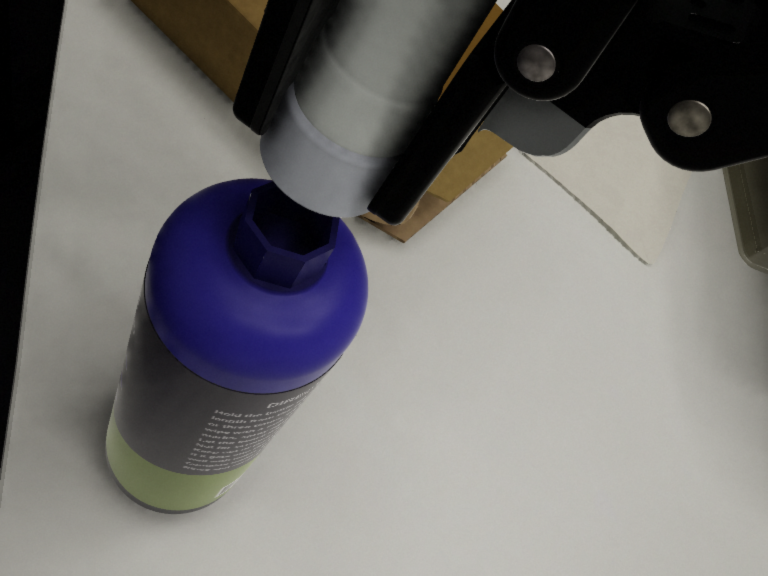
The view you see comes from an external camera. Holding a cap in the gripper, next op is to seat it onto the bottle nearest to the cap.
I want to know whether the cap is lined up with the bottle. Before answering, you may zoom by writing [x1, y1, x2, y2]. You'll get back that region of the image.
[120, 0, 560, 440]
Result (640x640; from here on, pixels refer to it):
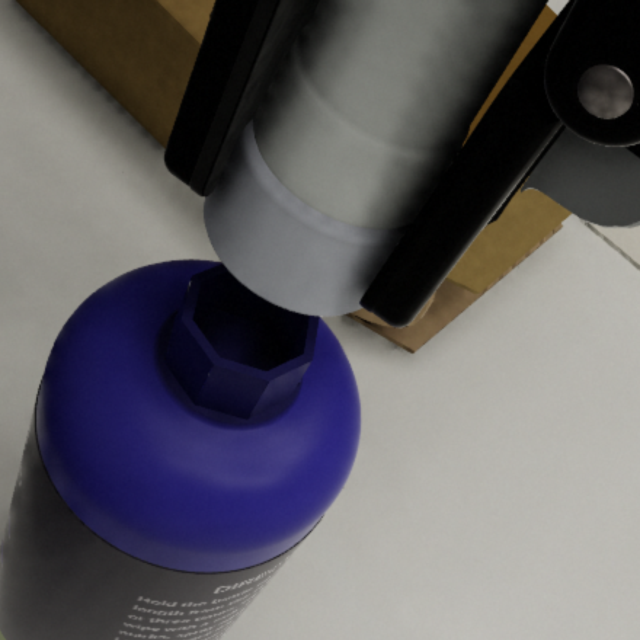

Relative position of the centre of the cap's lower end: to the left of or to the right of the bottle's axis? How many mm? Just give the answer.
0 mm

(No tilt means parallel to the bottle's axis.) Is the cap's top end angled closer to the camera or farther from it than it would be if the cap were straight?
It's angled farther from the camera.

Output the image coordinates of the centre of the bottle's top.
(253, 317)

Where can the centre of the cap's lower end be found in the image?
(296, 239)

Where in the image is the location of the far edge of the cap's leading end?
(325, 183)

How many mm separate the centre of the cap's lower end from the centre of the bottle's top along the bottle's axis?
15 mm

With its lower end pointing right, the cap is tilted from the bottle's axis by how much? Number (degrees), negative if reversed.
-2

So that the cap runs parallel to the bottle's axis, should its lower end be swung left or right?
Right

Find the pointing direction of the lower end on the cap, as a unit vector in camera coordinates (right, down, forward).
[-0.43, 0.53, 0.73]

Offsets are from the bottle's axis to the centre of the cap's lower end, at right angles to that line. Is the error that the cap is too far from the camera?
Yes

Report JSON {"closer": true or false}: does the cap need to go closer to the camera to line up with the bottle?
{"closer": true}

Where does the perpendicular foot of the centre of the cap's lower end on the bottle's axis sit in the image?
(285, 253)

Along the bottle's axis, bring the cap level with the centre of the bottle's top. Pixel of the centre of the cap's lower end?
(263, 303)

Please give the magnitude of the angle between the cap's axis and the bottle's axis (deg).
6°
